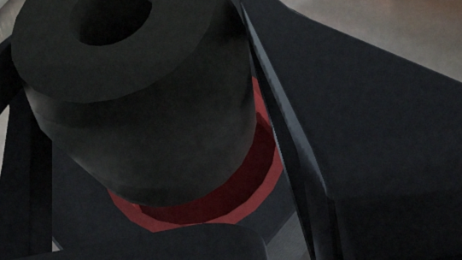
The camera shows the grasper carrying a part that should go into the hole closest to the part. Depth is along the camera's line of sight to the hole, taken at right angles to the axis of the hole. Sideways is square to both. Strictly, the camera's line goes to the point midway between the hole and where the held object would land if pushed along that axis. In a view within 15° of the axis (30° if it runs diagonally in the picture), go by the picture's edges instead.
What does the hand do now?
Move the part 3.1 mm to the right and 2.9 mm away from the viewer. Then slide it straight in.
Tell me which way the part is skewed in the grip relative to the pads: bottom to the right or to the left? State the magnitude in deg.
0 degrees
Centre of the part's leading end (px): (169, 123)
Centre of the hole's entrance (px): (190, 141)
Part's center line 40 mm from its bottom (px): (120, 29)
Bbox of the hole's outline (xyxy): [111, 71, 276, 224]
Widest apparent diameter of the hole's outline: 170 px
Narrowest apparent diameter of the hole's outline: 148 px
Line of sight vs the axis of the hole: 30 degrees
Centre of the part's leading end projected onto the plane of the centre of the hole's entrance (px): (185, 153)
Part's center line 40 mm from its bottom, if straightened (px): (119, 32)
